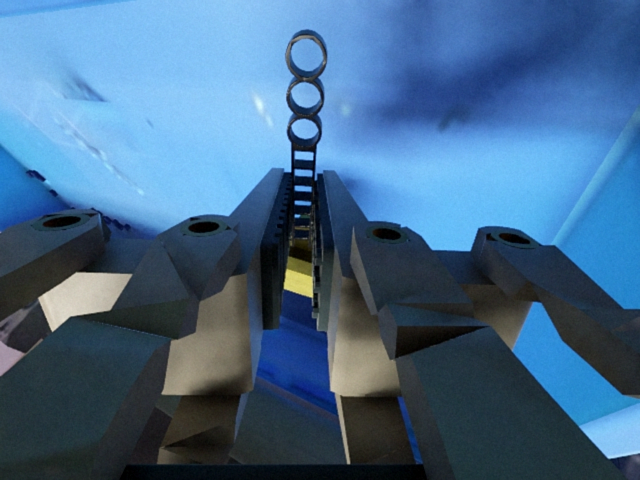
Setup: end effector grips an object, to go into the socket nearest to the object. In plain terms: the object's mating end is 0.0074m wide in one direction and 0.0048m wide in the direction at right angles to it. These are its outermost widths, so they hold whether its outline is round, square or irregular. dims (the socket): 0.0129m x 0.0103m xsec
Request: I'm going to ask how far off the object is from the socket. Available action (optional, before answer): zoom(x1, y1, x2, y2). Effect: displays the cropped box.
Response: zoom(250, 180, 350, 280)
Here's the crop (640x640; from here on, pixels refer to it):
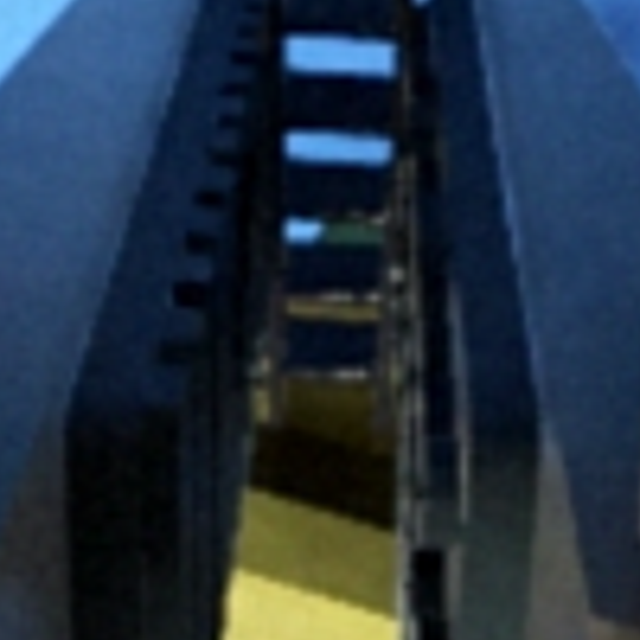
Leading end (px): [329, 402]
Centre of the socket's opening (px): [324, 429]
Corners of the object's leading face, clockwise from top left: [271, 369], [392, 377], [388, 435], [264, 427]
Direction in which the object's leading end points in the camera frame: [-0.06, 0.70, 0.71]
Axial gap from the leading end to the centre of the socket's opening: 3.6 mm
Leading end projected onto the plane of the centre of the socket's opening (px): [329, 421]
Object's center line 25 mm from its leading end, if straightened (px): [333, 228]

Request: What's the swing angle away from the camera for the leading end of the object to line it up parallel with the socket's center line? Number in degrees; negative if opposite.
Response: 24

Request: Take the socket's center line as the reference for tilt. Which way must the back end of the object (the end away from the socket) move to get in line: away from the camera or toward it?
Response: Toward it

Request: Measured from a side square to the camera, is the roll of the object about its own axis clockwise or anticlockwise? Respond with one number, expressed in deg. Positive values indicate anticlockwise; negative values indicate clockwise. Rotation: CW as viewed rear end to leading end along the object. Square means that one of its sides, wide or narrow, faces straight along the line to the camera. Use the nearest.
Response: -3

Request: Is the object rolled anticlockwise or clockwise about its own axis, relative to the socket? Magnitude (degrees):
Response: Anticlockwise, 14°

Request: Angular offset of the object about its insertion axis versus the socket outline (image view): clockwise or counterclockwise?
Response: counterclockwise

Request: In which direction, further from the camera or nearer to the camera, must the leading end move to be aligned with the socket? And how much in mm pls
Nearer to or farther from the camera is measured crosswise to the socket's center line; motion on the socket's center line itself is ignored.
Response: Nearer, 0.5 mm
